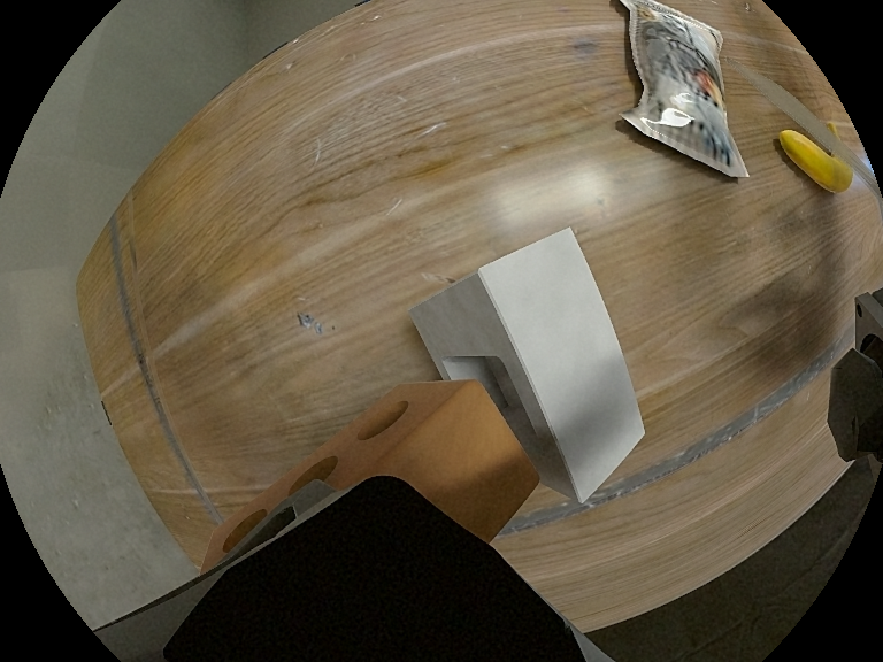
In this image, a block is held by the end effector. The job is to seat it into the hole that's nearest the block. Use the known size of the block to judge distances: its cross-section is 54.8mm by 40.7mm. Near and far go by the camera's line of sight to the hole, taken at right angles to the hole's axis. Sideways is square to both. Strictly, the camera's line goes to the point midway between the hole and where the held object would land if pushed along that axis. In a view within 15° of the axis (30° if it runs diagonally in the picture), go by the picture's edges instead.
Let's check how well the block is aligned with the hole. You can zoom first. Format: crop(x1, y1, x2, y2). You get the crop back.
crop(340, 230, 710, 600)
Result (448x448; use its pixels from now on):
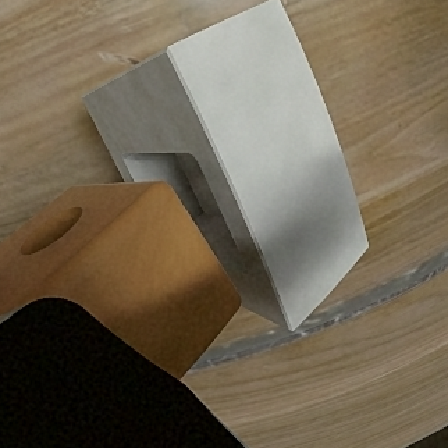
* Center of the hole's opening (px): (176, 207)
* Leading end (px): (150, 235)
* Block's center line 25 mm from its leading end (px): (88, 294)
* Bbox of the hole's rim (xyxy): [119, 152, 249, 275]
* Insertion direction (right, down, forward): [0.82, -0.45, 0.34]
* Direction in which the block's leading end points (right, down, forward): [0.68, -0.53, 0.50]
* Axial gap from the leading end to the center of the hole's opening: 16.8 mm
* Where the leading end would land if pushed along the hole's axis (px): (194, 204)
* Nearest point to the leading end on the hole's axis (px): (135, 234)
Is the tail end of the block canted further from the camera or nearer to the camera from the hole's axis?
Nearer
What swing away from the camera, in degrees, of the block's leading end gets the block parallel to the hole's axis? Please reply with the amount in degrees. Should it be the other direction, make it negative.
-7
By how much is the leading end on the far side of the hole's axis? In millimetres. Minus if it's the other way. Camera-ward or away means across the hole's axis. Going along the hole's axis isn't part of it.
-14.4
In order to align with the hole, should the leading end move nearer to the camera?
No
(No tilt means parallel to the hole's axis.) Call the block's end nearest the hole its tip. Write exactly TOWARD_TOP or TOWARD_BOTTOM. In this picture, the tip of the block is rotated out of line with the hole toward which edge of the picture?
TOWARD_TOP
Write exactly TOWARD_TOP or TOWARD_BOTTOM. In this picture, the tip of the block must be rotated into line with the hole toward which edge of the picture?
TOWARD_BOTTOM
